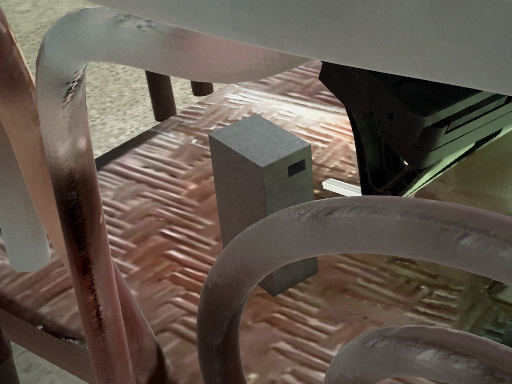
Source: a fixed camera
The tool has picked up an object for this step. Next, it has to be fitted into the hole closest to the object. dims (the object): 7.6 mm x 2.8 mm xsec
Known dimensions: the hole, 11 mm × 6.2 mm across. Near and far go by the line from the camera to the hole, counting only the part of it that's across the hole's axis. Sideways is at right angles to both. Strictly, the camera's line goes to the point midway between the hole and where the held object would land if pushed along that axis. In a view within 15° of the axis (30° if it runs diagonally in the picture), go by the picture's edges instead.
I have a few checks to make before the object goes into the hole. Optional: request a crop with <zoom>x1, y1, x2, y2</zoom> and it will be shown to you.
<zoom>270, 110, 390, 230</zoom>
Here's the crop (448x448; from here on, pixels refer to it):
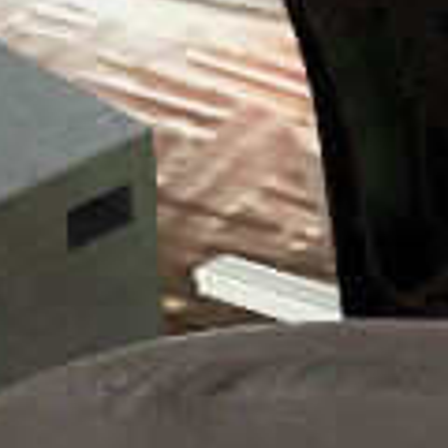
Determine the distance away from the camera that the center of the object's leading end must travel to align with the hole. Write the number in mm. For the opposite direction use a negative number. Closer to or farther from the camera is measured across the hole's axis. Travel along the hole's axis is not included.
-3.9
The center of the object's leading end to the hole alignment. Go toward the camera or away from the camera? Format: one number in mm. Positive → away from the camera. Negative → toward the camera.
-3.9
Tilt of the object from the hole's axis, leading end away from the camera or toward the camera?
Away
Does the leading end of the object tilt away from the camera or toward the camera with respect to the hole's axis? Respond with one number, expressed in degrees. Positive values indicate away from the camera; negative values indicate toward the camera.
8
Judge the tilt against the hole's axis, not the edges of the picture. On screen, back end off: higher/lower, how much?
Higher, 9°
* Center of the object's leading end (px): (210, 272)
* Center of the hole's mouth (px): (100, 216)
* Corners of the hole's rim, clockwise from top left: (65, 211), (131, 180), (133, 220), (68, 252)
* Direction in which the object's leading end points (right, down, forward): [-0.58, -0.22, 0.78]
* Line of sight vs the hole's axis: 48°
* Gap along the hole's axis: 17.7 mm
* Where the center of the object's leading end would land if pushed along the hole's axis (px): (121, 220)
